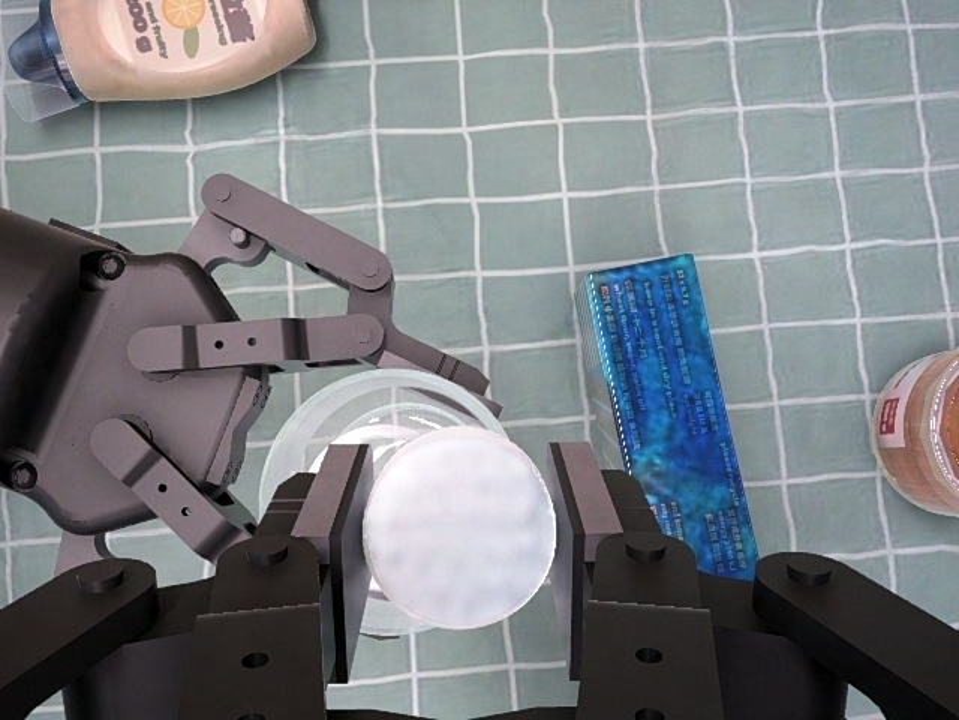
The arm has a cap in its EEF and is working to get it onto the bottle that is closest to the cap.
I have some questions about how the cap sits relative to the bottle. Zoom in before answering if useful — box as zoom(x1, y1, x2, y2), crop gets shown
zoom(90, 200, 610, 720)
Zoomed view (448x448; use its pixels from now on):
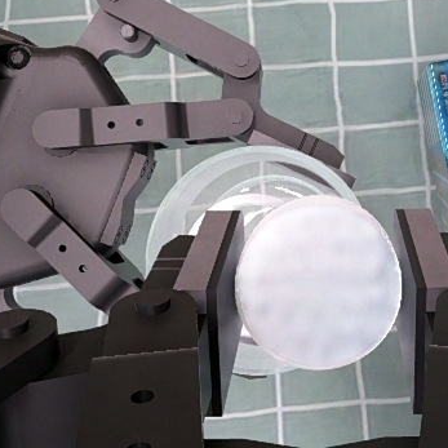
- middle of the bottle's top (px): (247, 267)
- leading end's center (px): (318, 272)
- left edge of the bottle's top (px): (182, 267)
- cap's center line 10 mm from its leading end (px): (318, 284)
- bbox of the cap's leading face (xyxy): [239, 194, 396, 349]
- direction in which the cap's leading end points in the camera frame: [-0.02, -0.06, 1.00]
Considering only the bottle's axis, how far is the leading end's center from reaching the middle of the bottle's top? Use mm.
Unclear from nearly end-on: probably 1 to 19 mm. A look from the side would help.
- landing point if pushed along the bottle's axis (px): (318, 270)
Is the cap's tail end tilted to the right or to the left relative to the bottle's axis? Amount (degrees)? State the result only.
left, 1°
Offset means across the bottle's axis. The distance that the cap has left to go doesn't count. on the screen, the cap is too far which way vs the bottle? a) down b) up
a
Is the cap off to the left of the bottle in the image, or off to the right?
It's off to the right.
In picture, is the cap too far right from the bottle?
Yes
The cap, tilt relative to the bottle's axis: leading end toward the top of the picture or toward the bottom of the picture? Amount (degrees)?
up, 10°
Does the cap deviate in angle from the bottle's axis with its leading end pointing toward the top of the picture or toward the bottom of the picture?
up
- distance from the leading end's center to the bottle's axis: 14.1 mm
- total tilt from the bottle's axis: 10°
